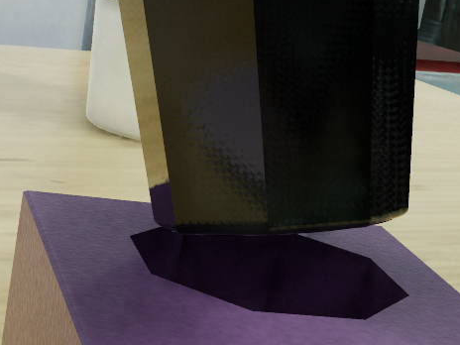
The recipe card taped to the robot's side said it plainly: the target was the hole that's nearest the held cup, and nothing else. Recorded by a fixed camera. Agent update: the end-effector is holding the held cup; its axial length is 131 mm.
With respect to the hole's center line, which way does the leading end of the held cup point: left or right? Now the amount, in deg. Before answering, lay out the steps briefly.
Leading end at (279, 221)
30 mm back along its center line: (272, 78)
If it were straight, that would be at (307, 83)
The difference has a component of 35.3 px left
At about 4.84 px/mm, that's 35.3 / 4.84 = 7.3 mm
Its upper end leans asin(7.3 / 30) = 14° that way, so its leading end points right
Answer: Right, 14 degrees

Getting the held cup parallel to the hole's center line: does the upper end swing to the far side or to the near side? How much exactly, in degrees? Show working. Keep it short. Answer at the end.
If it were straight, the held cup would be seen about 75° from end-on
It's seen about 84° from end-on
Its upper end leans 84 - 75 = 9° to the far side, so its leading end points to the near side
Answer: Near side, 9 degrees

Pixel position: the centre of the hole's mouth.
(268, 265)

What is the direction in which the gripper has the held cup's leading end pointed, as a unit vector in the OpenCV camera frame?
[0.05, 0.99, 0.11]

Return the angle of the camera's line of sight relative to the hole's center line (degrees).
73 degrees

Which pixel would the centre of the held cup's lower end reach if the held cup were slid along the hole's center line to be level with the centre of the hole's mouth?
(270, 265)
